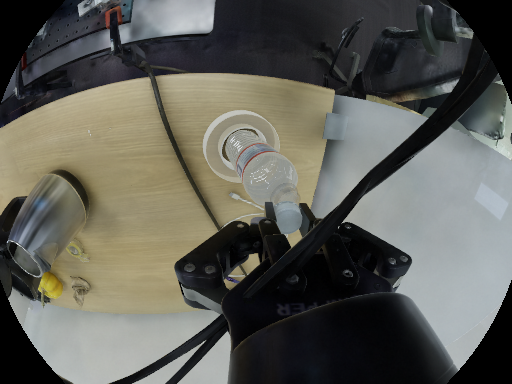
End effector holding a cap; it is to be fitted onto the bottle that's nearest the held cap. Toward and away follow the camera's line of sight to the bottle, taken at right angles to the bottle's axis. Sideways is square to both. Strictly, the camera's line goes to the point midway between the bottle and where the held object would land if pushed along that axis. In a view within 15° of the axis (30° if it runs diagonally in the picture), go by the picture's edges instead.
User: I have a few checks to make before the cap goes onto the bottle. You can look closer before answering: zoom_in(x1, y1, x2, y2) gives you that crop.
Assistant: zoom_in(220, 150, 320, 250)
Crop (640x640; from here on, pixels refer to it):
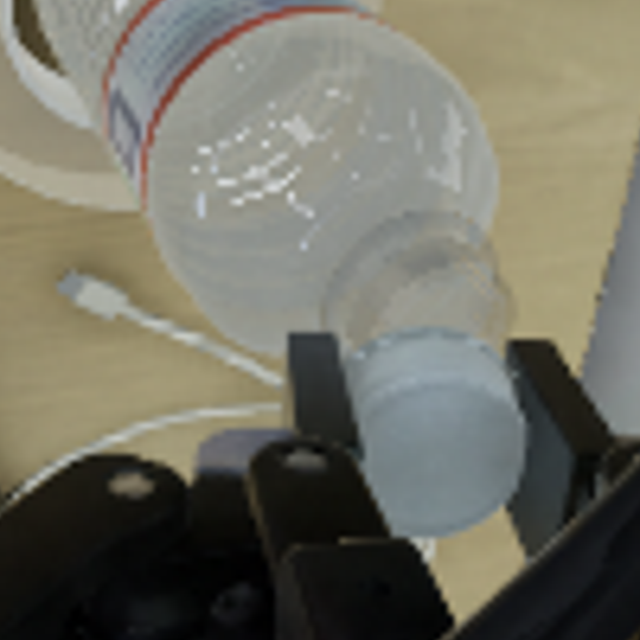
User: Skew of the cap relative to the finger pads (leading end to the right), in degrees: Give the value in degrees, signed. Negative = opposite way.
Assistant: 0
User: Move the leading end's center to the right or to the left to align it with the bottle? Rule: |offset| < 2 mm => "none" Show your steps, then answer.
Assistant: Leading end at (419, 416), bottle at (444, 336)
Gap along the axis ≈ 13.7 mm
Pushed straight on, it lands at (380, 362)
Its miss has a component of 66.8 px to the left
Scale that way ≈ 6.68 px/mm
Offset = 66.8 / 6.68 = 10.0 mm
=> right
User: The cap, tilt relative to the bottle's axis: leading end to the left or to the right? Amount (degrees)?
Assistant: right, 10 deg
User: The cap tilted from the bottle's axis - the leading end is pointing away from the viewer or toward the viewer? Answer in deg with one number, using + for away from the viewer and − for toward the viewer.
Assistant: +16
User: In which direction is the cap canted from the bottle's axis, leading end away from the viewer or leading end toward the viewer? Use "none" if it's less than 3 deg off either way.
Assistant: away
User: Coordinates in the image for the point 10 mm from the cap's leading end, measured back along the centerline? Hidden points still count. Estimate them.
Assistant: (430, 455)
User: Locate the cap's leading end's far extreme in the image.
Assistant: (467, 485)
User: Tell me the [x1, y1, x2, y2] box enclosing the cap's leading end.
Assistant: [317, 325, 519, 500]
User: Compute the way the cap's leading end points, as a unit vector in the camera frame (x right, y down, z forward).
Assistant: [-0.01, -0.41, 0.91]
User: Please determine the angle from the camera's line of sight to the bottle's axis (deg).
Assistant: 44 deg
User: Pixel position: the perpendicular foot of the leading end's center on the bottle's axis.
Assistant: (486, 388)
